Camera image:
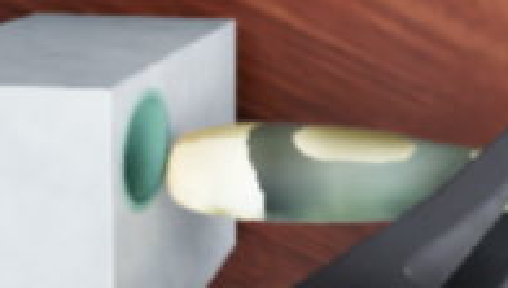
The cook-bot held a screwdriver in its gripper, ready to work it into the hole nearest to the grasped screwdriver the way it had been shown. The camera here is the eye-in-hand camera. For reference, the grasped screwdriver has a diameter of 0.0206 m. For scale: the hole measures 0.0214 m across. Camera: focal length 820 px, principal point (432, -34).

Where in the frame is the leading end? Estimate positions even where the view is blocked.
(172, 167)

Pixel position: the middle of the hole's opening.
(146, 149)

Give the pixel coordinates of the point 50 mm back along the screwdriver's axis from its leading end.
(403, 175)

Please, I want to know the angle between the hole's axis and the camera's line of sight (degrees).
69 deg

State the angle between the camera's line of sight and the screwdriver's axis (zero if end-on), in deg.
71 deg

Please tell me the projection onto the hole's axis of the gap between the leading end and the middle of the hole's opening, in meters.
0.0011 m

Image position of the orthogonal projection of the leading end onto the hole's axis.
(152, 149)

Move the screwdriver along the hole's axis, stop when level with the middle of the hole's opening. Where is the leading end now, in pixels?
(167, 167)

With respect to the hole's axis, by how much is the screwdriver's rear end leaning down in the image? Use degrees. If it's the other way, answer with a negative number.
0

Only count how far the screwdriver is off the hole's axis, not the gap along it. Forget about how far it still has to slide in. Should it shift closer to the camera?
Yes

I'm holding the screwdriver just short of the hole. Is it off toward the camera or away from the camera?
It's off away from the camera.

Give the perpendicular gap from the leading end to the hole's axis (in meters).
0.0133 m

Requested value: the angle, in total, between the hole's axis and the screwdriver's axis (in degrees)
1 deg
